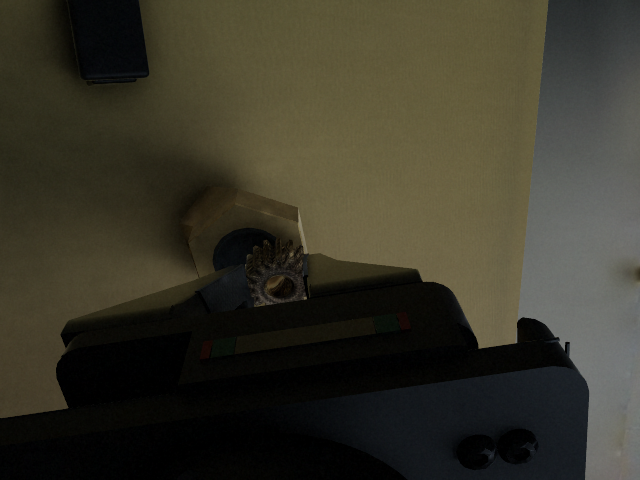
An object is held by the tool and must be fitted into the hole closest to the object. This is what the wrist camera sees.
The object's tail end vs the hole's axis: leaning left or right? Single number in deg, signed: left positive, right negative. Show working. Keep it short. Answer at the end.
Leading end at x=278, y=265
10 mm back along its center line: x=278, y=284
If it were straight, that would be at x=277, y=281
The difference has a component of 1.4 px right
At about 3.31 px/mm, that's 1.4 / 3.31 = 0.4 mm
Its tail end leans asin(0.4 / 10) = 2° that way, so its leading end points left
Final answer: -2

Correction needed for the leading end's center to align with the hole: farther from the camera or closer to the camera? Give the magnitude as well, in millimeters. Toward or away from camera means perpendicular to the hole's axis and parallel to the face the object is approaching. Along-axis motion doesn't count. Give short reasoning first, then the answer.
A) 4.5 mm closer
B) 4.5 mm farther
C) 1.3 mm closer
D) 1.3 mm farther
Leading end at x=278, y=265, hole at x=250, y=261
Gap along the axis ≈ 3.4 mm
Pushed straight in, it lands at x=278, y=260
Its miss has a component of 3.5 px closer to the camera
Scale that way ≈ 2.73 px/mm
Offset = 3.5 / 2.73 = 1.3 mm
Final answer: D

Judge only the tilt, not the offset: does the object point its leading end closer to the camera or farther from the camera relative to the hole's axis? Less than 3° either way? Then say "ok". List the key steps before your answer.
If it were straight, the object would be seen about 29° from end-on
It's seen about 36° from end-on
Its tail end leans 36 - 29 = 7° farther from the camera, so its leading end points closer to the camera
Final answer: Closer

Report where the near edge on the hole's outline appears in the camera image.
x=252, y=231

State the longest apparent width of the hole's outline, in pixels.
68 px

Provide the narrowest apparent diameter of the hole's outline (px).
59 px

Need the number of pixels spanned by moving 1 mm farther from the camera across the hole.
2.7
